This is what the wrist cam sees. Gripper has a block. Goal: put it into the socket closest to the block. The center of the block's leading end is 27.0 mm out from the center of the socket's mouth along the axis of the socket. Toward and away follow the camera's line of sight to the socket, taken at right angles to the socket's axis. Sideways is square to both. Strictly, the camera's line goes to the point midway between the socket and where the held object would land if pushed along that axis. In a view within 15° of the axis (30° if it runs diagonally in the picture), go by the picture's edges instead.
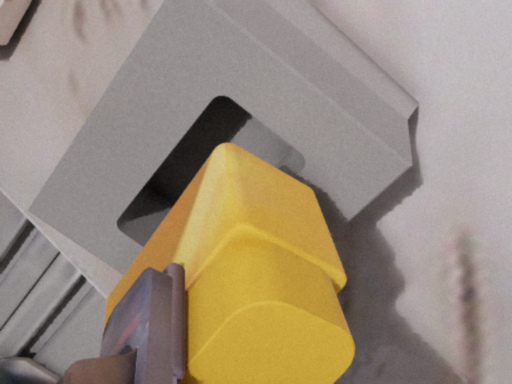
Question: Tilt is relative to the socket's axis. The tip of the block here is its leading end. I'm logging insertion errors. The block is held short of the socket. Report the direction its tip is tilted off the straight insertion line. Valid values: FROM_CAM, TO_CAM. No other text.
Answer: FROM_CAM
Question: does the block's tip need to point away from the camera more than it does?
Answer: no
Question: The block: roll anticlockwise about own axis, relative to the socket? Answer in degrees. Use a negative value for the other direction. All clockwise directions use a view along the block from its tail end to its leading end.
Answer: 1.6
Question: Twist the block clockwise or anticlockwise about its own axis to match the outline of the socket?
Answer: clockwise
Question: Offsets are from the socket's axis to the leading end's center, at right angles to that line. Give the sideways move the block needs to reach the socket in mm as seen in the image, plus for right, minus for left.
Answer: -7.5 mm
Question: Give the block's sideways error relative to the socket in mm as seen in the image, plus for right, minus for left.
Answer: +7.5 mm
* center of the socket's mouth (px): [204, 195]
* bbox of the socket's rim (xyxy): [112, 90, 310, 280]
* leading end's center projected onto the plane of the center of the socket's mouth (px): [227, 200]
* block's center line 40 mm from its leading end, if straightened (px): [164, 356]
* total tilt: 17.7 degrees
